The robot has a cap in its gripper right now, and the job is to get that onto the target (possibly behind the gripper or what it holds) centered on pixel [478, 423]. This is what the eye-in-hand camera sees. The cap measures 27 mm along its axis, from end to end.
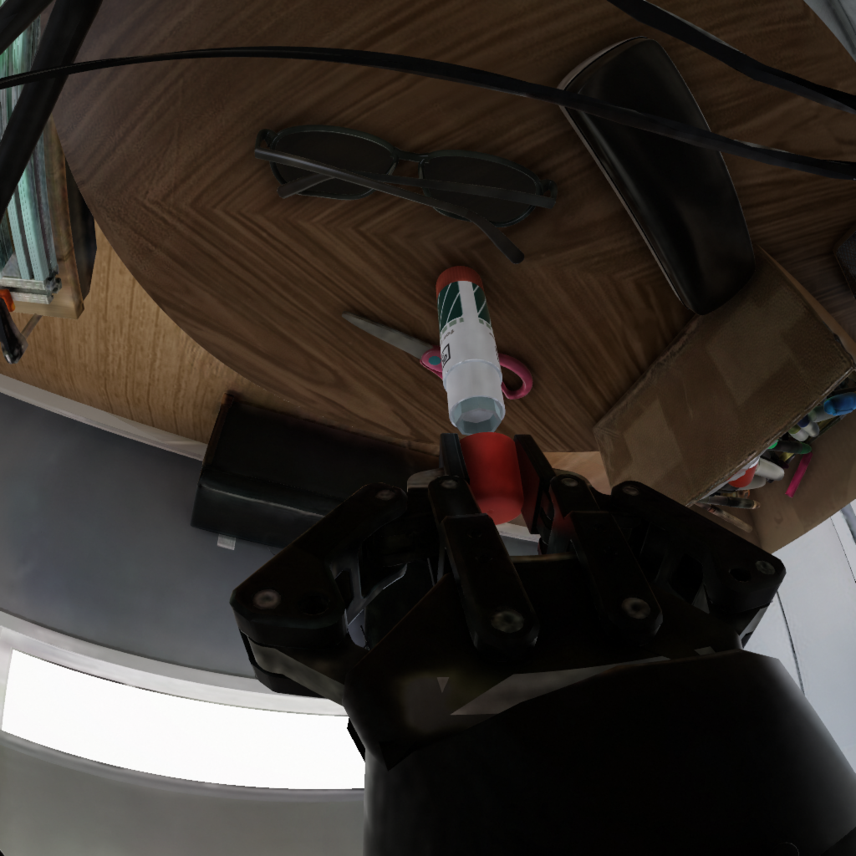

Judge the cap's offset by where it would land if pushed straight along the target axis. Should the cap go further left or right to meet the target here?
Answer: left

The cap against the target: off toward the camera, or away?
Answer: away

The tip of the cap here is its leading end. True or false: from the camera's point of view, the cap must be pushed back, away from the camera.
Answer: False

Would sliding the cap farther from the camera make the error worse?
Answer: Yes
